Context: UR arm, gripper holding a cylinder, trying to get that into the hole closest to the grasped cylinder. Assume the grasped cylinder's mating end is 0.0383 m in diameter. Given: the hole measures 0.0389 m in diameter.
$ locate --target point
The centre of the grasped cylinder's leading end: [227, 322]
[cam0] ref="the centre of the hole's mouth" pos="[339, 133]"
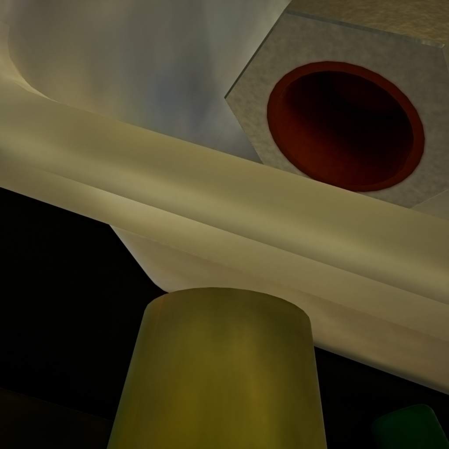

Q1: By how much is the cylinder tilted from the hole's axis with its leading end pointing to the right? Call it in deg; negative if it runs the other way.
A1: -24
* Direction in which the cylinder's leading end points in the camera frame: [0.07, -0.84, 0.54]
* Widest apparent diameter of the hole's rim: 143 px
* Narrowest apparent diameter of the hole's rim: 107 px
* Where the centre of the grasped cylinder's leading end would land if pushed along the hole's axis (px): [343, 115]
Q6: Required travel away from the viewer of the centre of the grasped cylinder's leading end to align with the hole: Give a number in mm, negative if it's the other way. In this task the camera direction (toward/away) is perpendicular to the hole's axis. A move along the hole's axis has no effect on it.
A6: +6
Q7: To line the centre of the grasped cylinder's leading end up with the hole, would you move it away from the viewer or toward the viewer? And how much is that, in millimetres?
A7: 6 mm away
